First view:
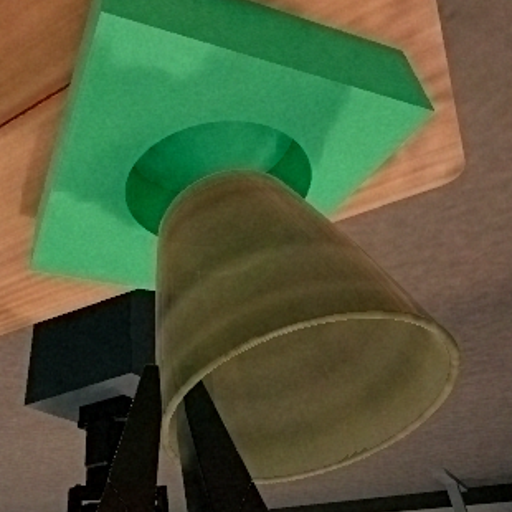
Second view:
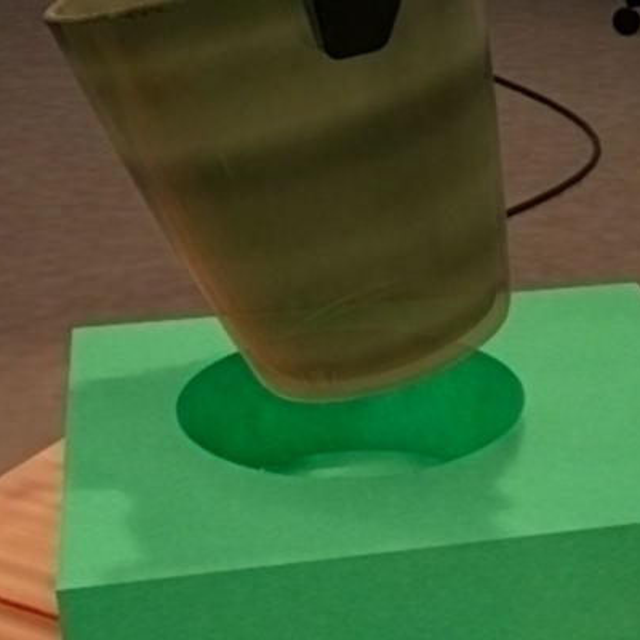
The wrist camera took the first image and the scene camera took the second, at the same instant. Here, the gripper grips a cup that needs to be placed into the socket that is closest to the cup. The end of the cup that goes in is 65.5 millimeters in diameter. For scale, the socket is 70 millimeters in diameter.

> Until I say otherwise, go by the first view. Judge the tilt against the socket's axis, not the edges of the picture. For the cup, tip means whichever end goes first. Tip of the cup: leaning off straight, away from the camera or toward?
Away

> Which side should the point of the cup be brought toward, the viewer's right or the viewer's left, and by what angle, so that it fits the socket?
The viewer's right, 10.1°

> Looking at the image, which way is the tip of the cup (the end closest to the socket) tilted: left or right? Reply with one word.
left

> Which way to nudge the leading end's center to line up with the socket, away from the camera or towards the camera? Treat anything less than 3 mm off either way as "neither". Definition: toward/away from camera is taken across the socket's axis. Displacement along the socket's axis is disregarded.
towards

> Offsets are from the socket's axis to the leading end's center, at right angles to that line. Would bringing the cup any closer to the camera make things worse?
No
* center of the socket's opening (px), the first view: [216, 192]
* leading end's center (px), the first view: [225, 226]
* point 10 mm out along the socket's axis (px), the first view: [219, 213]
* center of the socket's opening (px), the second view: [351, 396]
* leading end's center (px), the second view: [386, 342]
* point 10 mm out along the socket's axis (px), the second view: [350, 350]
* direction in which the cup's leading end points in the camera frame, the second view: [0.27, 0.87, 0.41]
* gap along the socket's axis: 8 mm
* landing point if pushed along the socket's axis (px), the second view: [387, 378]
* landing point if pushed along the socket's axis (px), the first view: [223, 209]

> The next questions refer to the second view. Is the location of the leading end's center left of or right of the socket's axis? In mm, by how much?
right, 7 mm
